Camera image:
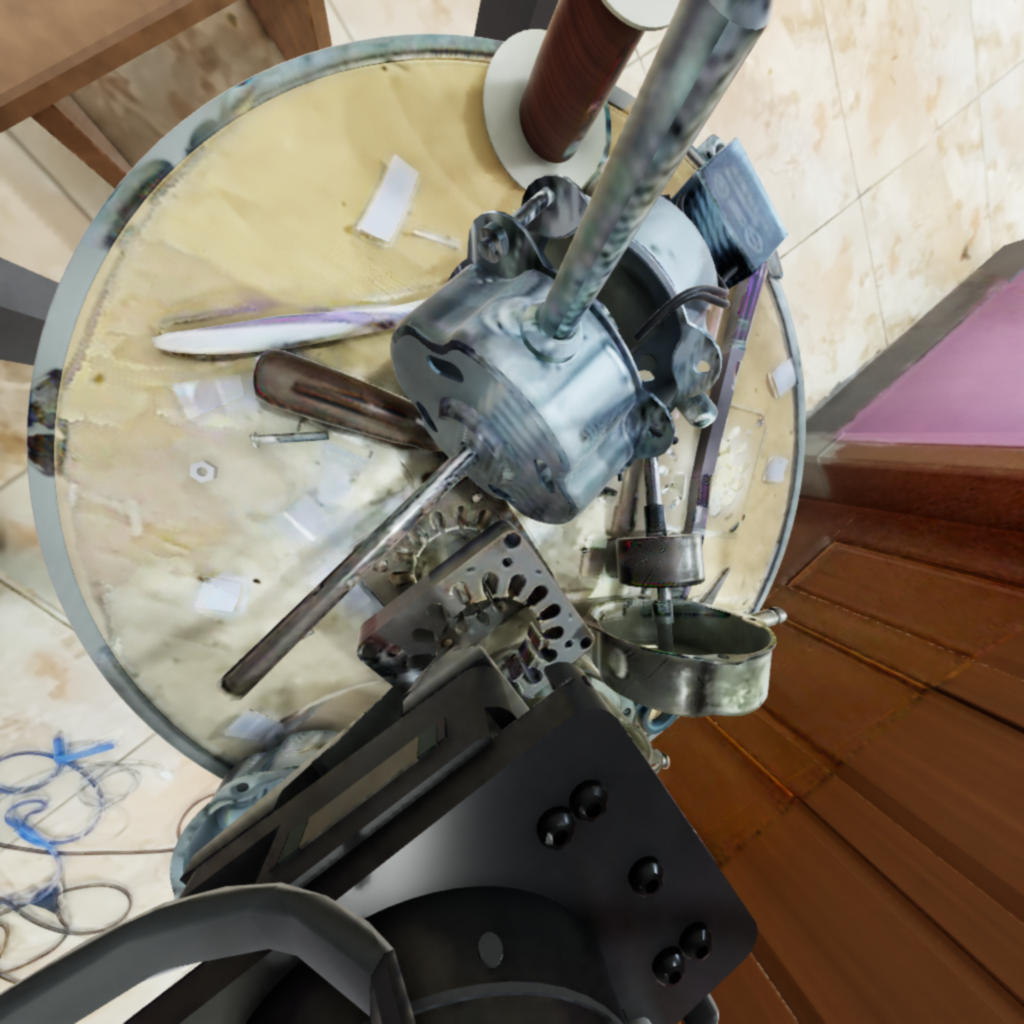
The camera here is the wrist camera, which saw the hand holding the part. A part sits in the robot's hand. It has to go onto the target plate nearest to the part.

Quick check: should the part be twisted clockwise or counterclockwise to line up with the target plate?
clockwise
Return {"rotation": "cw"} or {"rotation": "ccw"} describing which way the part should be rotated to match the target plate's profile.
{"rotation": "cw"}
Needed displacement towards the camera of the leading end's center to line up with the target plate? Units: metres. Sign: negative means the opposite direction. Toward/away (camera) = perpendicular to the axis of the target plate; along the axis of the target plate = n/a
0.0192
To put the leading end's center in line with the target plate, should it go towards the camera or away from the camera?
Towards
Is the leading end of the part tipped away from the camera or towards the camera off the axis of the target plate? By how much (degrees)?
5° towards
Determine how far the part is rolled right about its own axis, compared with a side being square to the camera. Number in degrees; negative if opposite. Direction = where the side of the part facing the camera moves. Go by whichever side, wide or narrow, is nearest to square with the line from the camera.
-16
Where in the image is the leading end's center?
[483, 628]
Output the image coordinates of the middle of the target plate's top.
[461, 572]
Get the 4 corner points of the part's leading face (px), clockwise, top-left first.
[352, 630], [505, 514], [585, 627], [464, 725]
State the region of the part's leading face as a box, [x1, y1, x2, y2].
[352, 514, 585, 725]
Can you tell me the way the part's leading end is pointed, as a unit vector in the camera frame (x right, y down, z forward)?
[-0.32, -0.29, 0.90]
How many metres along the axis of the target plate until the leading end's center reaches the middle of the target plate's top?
0.0212 m
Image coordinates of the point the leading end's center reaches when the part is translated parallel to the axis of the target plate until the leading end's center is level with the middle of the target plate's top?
[473, 606]
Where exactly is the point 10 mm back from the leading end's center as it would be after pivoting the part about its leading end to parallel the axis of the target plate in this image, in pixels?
[488, 641]
